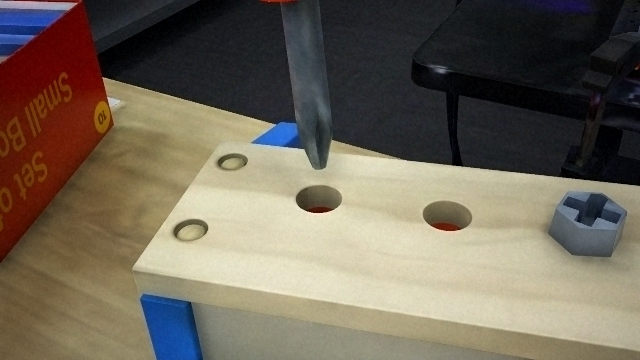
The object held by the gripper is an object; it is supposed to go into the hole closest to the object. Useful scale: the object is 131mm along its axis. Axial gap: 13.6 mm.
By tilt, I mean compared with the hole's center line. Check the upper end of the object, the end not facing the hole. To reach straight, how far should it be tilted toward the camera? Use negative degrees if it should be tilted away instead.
8°
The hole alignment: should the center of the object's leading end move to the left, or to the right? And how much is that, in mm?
Left, 0.6 mm
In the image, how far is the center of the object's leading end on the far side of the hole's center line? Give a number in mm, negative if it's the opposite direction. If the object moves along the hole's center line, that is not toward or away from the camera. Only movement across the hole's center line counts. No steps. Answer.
-2.6
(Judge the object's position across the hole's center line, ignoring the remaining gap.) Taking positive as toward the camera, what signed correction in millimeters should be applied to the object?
-2.6 mm
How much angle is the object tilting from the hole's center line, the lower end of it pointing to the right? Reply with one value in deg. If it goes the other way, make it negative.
+4
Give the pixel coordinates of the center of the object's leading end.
(319, 167)
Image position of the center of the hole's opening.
(319, 198)
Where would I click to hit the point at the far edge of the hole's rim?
(318, 184)
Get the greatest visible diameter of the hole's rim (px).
46 px
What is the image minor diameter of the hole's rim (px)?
28 px
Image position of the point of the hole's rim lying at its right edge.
(342, 197)
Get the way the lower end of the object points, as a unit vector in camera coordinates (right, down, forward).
[0.11, 0.88, 0.46]
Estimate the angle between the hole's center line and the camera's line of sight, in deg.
53°
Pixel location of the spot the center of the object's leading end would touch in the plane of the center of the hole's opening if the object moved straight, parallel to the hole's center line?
(320, 203)
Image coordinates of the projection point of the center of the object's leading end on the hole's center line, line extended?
(317, 163)
